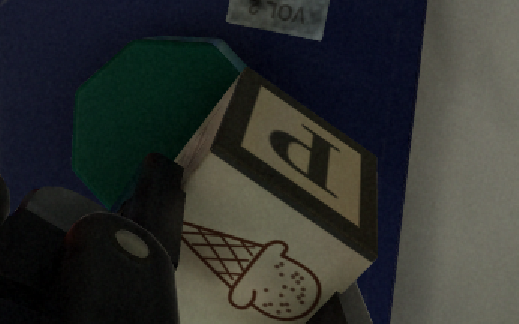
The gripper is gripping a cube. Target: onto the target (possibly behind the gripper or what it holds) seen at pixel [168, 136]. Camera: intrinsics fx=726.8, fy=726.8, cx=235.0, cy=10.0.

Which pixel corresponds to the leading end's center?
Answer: (264, 168)
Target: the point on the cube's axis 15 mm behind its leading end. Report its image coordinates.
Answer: (252, 216)
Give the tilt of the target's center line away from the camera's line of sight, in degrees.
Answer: 11
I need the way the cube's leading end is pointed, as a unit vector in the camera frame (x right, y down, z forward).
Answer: [0.18, -0.33, 0.93]
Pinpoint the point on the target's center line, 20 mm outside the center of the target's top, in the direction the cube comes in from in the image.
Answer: (152, 153)
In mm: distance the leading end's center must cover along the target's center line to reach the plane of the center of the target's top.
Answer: Hard to tell when looking along the axis: about 0 to 13 mm. A look from the side would help.
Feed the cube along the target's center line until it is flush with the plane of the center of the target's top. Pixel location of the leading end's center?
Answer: (264, 161)
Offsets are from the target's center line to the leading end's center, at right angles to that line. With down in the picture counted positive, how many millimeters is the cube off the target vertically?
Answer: 4.8 mm
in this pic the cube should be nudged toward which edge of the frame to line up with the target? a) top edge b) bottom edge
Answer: a
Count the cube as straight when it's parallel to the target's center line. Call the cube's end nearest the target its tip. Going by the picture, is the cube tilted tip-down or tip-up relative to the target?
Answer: tip-up
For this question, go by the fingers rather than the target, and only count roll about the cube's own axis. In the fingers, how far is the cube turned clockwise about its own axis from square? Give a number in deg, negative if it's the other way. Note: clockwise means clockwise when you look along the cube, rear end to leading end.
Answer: 0
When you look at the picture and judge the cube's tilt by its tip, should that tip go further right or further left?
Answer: The tip should go further left.
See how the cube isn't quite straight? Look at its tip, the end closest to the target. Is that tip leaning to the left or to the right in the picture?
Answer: Right
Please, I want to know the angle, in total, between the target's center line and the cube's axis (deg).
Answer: 22
